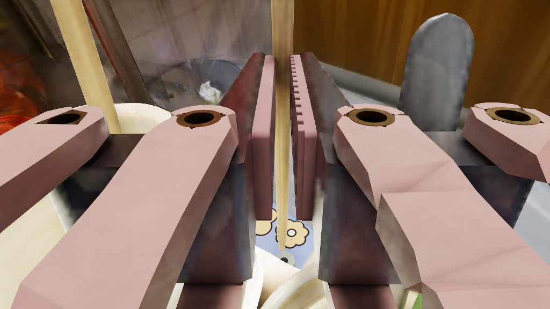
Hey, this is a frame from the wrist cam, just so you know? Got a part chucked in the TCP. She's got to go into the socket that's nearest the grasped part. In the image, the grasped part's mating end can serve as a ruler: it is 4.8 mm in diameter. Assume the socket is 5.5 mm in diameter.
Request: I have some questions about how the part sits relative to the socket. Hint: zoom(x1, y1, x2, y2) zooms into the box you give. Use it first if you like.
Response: zoom(220, 209, 320, 309)
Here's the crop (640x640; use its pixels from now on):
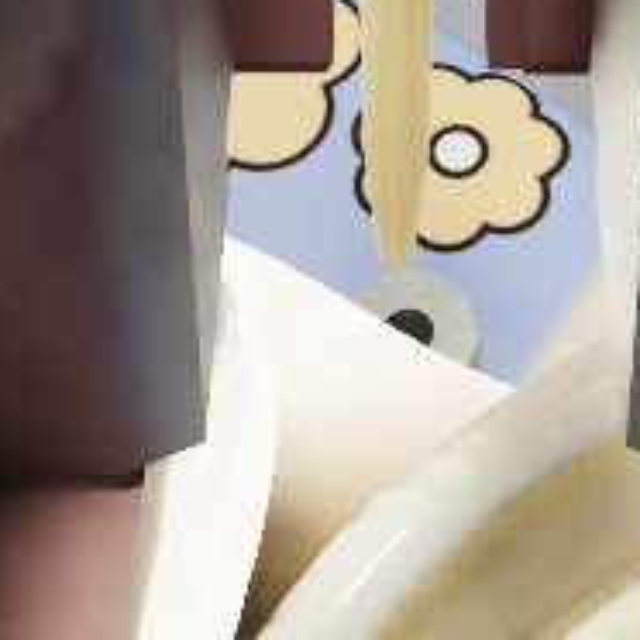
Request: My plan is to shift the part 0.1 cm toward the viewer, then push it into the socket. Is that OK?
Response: Not yet. Tilt the part's rear end 5° to the left and 6° away from the viewer, pivoting on its bottom. Then make that move, and push it straight in.
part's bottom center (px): (396, 255)
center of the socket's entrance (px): (407, 332)
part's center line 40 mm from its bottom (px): (396, 54)
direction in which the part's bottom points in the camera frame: [0.02, 0.65, 0.76]
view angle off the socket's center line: 28°
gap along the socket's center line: 1.5 cm
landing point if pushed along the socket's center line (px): (410, 326)
